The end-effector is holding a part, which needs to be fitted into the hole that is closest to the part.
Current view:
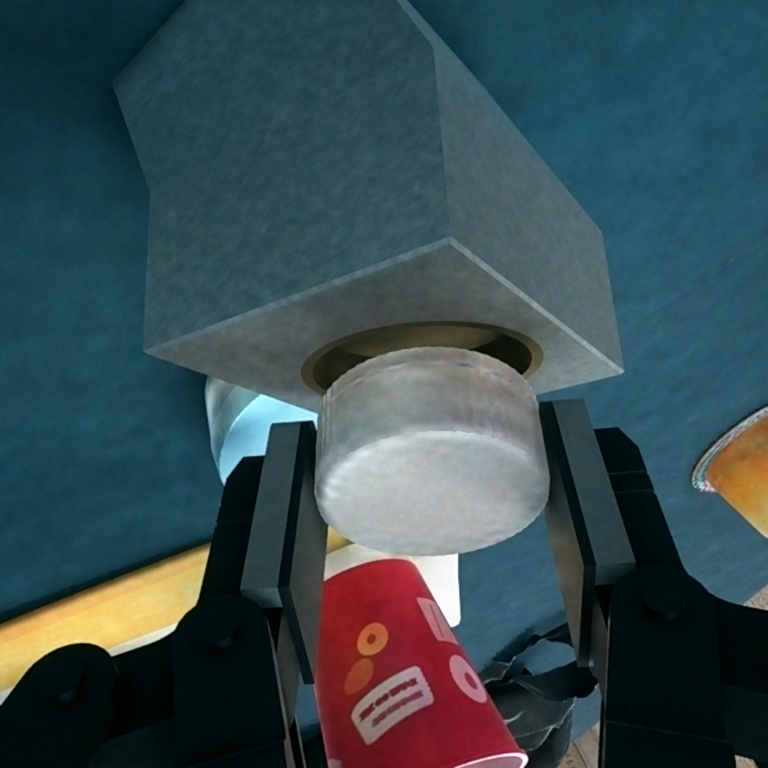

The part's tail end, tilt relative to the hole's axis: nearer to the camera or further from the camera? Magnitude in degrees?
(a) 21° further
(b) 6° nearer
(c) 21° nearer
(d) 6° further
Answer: c

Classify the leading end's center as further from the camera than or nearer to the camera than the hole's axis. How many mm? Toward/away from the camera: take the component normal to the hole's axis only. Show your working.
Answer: Leading end at (427, 420), hole at (421, 370)
Gap along the axis ≈ 10.2 mm
Pushed straight in, it lands at (423, 365)
Its miss has a component of 4.4 px nearer to the camera
Scale that way ≈ 1.93 px/mm
Offset = 4.4 / 1.93 = 2.3 mm
Final answer: 2.3 mm nearer

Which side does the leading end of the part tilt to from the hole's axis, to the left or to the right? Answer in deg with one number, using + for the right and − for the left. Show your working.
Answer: Leading end at (427, 420)
10 mm back along its center line: (430, 467)
If it were straight, that would be at (431, 475)
The difference has a component of 0.4 px to the left
At about 5.88 px/mm, that's 0.4 / 5.88 = 0.1 mm
Its tail end leans asin(0.1 / 10) = 1° that way, so its leading end points to the right
Final answer: 1

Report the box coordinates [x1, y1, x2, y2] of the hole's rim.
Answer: [312, 326, 532, 404]

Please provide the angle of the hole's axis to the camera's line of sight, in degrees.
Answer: 70

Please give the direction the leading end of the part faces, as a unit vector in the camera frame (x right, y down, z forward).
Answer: [-0.02, -0.77, 0.64]
